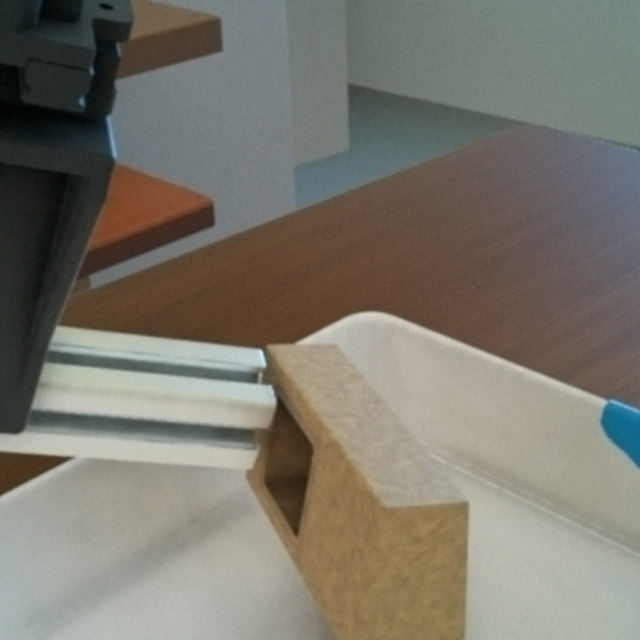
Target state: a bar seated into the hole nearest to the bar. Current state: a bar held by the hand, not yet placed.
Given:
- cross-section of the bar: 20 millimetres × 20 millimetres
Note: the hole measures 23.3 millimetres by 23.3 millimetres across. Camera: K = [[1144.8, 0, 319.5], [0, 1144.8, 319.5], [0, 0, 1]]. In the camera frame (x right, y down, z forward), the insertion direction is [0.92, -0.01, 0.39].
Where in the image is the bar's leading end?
(255, 409)
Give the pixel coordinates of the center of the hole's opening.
(287, 465)
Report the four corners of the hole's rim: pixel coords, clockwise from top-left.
(277, 393), (314, 447), (297, 540), (263, 482)
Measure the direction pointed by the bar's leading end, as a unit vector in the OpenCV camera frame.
[0.92, 0.12, 0.36]
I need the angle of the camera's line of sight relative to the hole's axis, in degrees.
69 degrees
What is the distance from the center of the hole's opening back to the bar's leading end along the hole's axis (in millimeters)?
4 mm
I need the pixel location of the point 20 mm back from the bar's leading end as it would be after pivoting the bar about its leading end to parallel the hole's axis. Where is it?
(170, 412)
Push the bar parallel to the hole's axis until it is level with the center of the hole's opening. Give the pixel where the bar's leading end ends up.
(270, 408)
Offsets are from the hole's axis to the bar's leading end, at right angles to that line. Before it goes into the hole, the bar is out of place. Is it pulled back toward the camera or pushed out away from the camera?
Pushed out
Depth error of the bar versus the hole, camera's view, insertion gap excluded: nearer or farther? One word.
farther
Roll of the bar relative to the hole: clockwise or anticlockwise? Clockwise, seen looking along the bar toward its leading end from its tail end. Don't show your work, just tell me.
clockwise
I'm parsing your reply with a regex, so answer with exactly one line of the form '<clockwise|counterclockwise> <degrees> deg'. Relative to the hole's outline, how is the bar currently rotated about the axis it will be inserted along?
clockwise 13 deg
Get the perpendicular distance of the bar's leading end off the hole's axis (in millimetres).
16 mm
